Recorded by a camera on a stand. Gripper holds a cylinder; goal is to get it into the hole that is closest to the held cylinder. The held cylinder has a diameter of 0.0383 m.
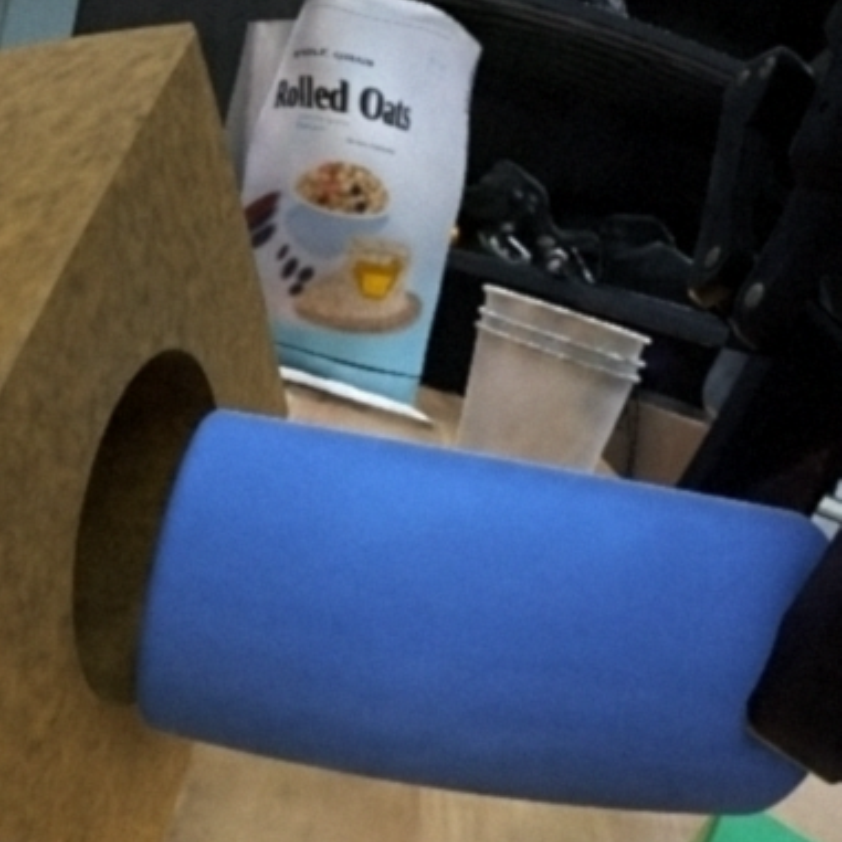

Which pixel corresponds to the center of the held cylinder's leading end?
(184, 569)

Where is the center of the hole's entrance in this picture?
(162, 531)

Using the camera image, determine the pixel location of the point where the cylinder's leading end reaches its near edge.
(148, 568)

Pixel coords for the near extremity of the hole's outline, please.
(80, 510)

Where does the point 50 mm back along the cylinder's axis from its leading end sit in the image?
(593, 642)

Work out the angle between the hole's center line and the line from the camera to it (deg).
69°

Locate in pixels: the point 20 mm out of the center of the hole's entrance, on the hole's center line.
(326, 558)

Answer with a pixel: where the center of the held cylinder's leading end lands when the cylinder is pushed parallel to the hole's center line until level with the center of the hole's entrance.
(155, 563)

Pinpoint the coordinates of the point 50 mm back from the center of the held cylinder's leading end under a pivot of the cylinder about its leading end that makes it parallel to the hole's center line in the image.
(615, 635)

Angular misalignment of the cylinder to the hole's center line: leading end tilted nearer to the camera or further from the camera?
nearer

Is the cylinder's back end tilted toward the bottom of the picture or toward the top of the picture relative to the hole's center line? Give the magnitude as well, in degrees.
down, 1°
